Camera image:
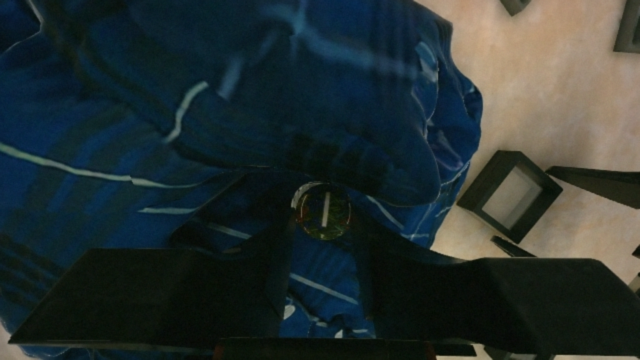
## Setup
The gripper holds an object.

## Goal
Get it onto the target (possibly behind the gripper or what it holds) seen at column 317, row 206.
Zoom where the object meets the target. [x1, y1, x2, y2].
[270, 140, 380, 250]
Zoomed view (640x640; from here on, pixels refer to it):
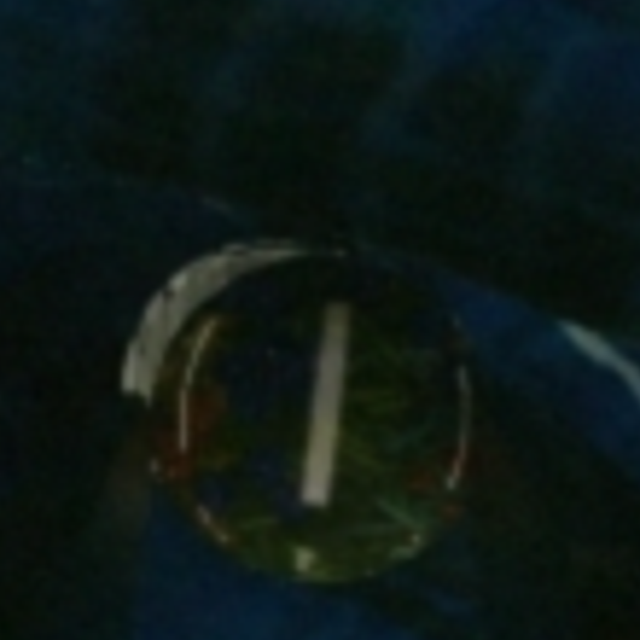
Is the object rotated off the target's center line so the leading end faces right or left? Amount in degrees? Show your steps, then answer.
Leading end at (320, 418)
10 mm back along its center line: (320, 448)
If it were straight, that would be at (331, 447)
The difference has a component of 10.6 px left
At about 8.34 px/mm, that's 10.6 / 8.34 = 1.3 mm
Its tail end leans asin(1.3 / 10) = 7° that way, so its leading end points right
Final answer: Right, 7°
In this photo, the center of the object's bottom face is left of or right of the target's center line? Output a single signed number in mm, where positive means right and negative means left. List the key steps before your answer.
Leading end at (320, 418), target at (274, 387)
Gap along the axis ≈ 12.7 mm
Pushed straight on, it lands at (308, 386)
Its miss has a component of 32.6 px right
Scale that way ≈ 7.21 px/mm
Offset = 32.6 / 7.21 = 4.5 mm
Final answer: +4.5
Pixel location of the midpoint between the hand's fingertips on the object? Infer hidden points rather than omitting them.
(320, 376)
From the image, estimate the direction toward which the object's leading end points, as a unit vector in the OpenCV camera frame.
[0.02, -0.20, 0.98]
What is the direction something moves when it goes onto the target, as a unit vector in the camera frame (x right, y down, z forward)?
[-0.11, -0.19, 0.98]
